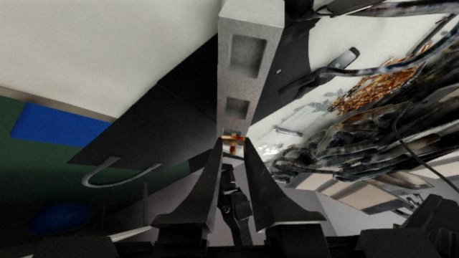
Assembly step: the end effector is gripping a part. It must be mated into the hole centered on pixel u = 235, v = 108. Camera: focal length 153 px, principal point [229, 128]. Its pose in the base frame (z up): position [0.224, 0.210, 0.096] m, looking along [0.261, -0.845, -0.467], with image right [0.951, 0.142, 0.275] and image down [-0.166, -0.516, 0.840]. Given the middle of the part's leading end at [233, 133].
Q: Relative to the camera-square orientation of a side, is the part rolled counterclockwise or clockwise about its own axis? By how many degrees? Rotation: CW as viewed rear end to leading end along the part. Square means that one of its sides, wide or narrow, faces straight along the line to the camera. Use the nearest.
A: counterclockwise, 3.1 degrees
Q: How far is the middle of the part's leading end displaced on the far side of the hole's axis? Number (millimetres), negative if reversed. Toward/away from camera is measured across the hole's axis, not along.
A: +18
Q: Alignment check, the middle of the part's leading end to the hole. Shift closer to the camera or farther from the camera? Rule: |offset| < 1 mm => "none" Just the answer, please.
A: closer
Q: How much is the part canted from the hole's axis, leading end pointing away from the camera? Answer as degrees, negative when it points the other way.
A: -14.6
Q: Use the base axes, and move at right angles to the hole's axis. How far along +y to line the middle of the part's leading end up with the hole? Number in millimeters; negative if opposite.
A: +18
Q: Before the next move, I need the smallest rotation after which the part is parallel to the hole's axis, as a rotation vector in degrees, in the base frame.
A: [-13, -9, -7]
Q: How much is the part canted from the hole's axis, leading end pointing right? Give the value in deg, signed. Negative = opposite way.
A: -8.0
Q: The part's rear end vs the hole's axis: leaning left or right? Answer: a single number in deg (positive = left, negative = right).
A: -8.0
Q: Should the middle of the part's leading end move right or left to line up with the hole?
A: left
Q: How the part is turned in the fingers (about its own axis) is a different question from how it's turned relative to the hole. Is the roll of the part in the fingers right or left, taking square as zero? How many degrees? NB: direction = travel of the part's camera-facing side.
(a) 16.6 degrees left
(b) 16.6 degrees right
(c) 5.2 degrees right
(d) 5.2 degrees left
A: d
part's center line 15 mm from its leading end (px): [232, 149]
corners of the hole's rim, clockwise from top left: [225, 95], [250, 101], [245, 120], [223, 115]
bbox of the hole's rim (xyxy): [223, 95, 250, 120]
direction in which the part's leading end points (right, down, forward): [0.08, -0.95, 0.30]
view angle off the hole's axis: 49.8 degrees
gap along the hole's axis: 15 mm
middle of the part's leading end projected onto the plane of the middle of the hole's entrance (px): [236, 121]
